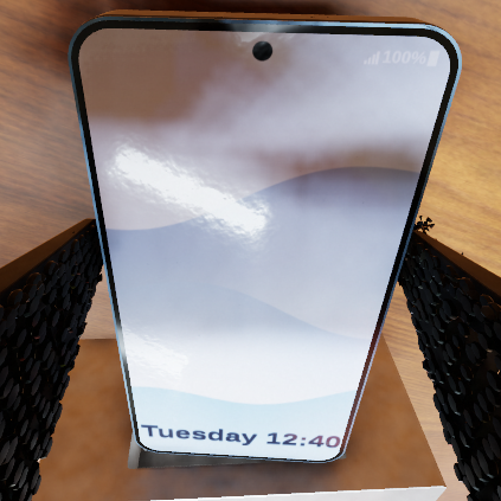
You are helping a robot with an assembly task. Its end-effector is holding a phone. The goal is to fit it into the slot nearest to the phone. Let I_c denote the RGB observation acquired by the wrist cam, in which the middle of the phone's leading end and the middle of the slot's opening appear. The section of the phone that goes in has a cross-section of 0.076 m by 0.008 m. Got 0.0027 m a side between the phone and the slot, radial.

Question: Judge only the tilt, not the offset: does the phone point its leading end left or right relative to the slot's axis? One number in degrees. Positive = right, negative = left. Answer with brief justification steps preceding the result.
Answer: Leading end at [237, 444]
50 mm back along its center line: [242, 363]
If it were straight, that would be at [243, 375]
The difference has a component of 2.2 px left
At about 3.19 px/mm, that's 2.2 / 3.19 = 0.7 mm
Its rear end leans asin(0.7 / 50) = 1° that way, so its leading end points right
=> 1
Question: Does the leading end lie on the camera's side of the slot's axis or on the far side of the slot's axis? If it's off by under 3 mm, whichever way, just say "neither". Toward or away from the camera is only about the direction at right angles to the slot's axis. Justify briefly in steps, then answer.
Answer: Leading end at [237, 444], slot at [237, 440]
Gap along the axis ≈ 0.7 mm
Pushed straight in, it lands at [237, 445]
Its miss has a component of 5.4 px towards the camera
Scale that way ≈ 3.41 px/mm
Offset = 5.4 / 3.41 = 1.6 mm
=> neither
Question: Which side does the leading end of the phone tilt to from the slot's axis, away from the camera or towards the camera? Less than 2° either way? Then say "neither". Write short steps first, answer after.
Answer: Leading end at [237, 444]
50 mm back along its center line: [242, 363]
If it were straight, that would be at [243, 375]
The difference has a component of 11.7 px away from the camera
At about 3.53 px/mm, that's 11.7 / 3.53 = 3.3 mm
Its rear end leans asin(3.3 / 50) = 4° that way, so its leading end points towards the camera
=> Towards
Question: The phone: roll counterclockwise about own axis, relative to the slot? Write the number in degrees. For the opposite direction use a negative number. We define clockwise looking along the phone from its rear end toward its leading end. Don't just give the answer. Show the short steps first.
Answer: Across its leading end, its midline runs from [150, 439] to [326, 450]
Matched to the slot, that would run from [148, 448] to [324, 441]
So it's rolled about 5° clockwise
=> -5
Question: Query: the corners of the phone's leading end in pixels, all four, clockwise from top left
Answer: [152, 426], [324, 437], [328, 464], [147, 453]
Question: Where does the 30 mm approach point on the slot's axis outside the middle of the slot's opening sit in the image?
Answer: [240, 401]
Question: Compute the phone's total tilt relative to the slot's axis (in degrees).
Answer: 4
